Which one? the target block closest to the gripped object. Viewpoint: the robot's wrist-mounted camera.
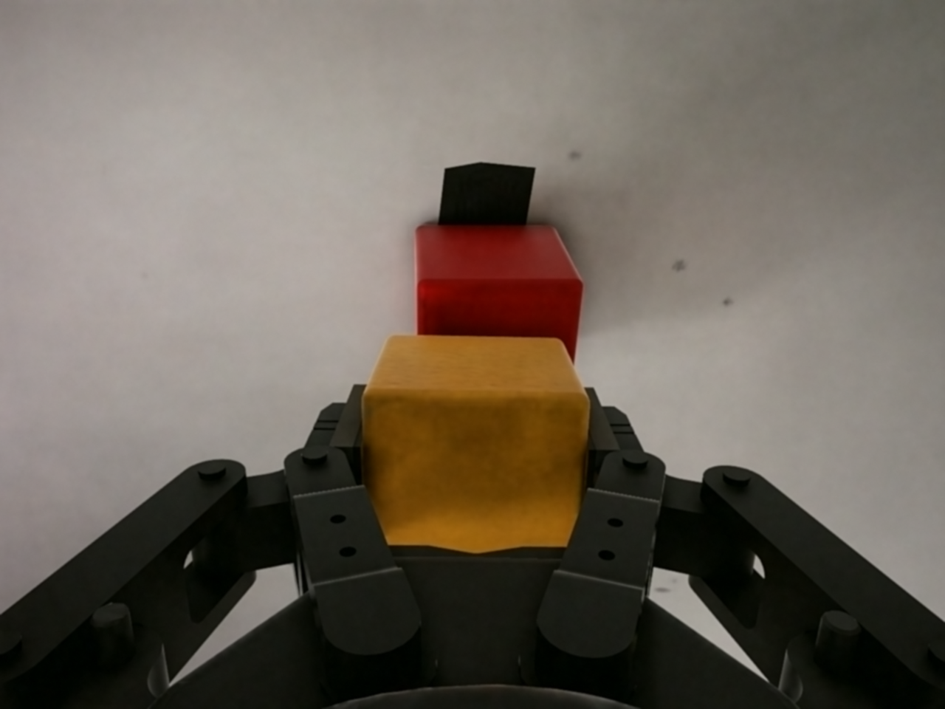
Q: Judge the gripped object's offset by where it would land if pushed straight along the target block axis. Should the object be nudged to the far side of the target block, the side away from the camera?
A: No
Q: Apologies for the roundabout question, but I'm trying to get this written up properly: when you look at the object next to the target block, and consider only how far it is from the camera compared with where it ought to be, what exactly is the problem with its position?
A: It's too far from the camera
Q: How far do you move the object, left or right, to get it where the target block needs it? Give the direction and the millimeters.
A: 10.0 mm right
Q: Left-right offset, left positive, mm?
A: 10.0 mm
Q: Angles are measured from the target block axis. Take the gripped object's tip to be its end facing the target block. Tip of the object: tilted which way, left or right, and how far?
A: 2.1° to the right
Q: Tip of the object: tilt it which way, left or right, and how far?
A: 2.1° to the left
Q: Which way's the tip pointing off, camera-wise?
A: Away from the camera.
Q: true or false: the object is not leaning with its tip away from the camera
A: false
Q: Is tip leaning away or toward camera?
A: away
